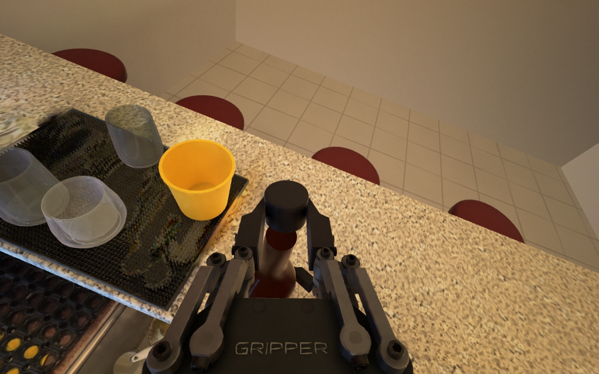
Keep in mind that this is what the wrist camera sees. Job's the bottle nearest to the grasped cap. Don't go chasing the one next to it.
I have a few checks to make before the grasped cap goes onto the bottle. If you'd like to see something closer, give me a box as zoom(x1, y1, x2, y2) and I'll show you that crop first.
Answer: zoom(230, 170, 330, 270)
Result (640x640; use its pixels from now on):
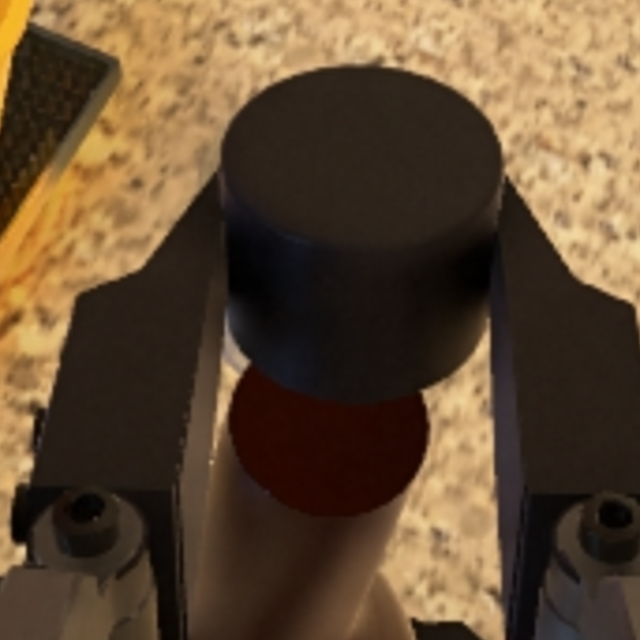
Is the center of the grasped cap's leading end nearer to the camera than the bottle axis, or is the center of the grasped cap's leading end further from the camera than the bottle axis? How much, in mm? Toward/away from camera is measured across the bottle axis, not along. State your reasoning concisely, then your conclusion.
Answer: Leading end at (357, 301), bottle at (331, 417)
Gap along the axis ≈ 37.3 mm
Pushed straight on, it lands at (309, 441)
Its miss has a component of 29.4 px nearer to the camera
Scale that way ≈ 6.68 px/mm
Offset = 29.4 / 6.68 = 4.4 mm
=> Nearer, 4.4 mm
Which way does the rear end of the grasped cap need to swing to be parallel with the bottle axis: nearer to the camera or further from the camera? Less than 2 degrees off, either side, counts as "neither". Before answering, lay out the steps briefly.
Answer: If it were straight, the grasped cap would be seen about 32° from end-on
It's seen about 44° from end-on
Its rear end leans 44 - 32 = 12° further from the camera, so its leading end points nearer to the camera
=> Nearer
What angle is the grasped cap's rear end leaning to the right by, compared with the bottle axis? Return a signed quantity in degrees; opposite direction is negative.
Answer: -12
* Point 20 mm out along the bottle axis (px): (357, 347)
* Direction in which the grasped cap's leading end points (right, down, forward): [-0.06, 0.78, 0.62]
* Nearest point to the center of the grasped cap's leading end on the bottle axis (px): (382, 276)
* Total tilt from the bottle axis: 16 degrees
